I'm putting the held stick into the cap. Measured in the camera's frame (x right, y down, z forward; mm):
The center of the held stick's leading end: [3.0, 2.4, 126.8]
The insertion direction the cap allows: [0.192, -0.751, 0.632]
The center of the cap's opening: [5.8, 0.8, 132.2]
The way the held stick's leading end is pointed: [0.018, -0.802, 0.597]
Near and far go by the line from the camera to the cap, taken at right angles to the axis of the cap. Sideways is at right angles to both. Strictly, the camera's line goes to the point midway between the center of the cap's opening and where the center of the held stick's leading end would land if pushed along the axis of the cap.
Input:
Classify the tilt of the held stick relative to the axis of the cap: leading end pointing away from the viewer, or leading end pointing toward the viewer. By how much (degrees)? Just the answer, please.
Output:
2.3° toward
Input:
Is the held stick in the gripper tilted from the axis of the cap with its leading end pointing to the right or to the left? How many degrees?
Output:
10.4° left
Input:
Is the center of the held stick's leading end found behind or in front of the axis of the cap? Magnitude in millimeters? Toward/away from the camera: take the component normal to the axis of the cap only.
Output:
3 mm in front
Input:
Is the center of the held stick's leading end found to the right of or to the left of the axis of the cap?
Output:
Left
